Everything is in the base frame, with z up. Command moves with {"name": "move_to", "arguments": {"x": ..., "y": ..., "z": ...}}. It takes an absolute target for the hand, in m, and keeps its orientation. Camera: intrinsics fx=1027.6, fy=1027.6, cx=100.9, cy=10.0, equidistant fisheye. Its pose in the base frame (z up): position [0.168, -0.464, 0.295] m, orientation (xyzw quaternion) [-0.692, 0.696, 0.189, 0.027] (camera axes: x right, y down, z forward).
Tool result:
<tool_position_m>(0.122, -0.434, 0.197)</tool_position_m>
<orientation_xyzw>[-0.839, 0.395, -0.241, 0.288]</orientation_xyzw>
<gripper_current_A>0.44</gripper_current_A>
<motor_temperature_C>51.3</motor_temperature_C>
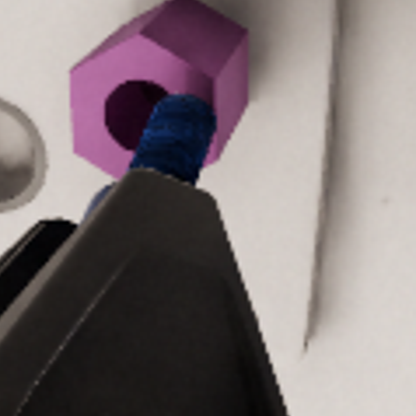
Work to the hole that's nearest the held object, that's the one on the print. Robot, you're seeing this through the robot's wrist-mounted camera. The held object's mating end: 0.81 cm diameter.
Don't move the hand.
{"name": "move_to", "arguments": {"x": 0.122, "y": -0.434, "z": 0.197}}
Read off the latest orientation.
[-0.839, 0.395, -0.241, 0.288]
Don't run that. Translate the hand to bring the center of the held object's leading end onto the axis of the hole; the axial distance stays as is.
{"name": "move_to", "arguments": {"x": 0.121, "y": -0.427, "z": 0.197}}
